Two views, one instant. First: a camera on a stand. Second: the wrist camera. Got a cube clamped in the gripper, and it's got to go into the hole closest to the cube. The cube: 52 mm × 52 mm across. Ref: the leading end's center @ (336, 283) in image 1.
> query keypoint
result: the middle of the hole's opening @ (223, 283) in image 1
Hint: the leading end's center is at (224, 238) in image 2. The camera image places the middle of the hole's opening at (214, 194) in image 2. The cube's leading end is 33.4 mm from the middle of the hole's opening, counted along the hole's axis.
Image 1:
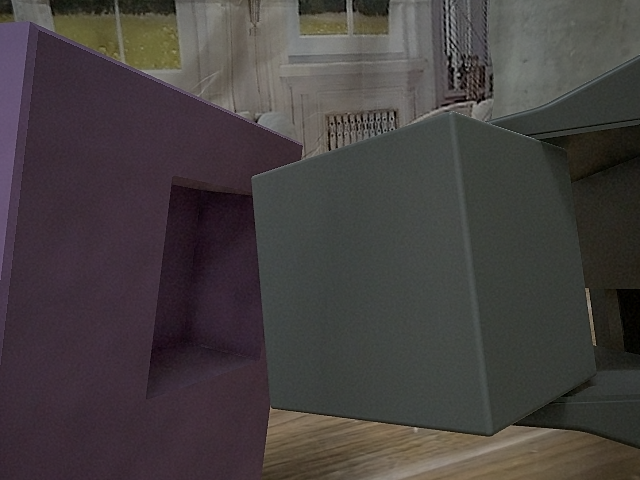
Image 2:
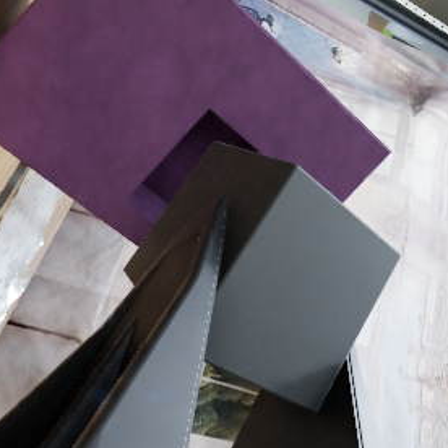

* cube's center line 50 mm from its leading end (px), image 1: (527, 264)
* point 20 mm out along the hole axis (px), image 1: (286, 295)
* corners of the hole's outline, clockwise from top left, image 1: (172, 175), (280, 198), (259, 360), (145, 400)
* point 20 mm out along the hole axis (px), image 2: (215, 212)
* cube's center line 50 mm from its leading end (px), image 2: (303, 292)
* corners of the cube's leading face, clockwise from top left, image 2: (213, 139), (306, 213), (234, 330), (121, 269)
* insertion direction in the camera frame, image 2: [-0.14, -0.22, 0.97]
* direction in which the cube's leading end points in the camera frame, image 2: [-0.53, -0.10, 0.84]
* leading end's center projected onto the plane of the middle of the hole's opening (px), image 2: (221, 204)
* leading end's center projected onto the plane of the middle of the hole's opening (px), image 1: (228, 265)
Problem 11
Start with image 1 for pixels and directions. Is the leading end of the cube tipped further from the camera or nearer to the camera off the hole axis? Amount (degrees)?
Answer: further, 21.8°
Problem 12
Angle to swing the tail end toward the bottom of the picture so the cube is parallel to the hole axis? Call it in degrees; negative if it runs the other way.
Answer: 10.8
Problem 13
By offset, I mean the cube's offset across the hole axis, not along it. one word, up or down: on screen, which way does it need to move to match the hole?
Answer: down
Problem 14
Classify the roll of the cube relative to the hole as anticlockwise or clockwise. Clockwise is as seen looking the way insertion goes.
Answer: anticlockwise
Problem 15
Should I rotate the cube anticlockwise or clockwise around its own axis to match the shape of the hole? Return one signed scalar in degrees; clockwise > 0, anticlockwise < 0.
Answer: 1.8
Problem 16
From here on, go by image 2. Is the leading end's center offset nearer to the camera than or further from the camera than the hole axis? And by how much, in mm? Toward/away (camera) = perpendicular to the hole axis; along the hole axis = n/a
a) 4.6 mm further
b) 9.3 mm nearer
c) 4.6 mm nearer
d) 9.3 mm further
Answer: a
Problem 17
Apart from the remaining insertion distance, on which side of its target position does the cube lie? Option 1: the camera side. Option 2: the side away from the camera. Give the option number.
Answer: 2
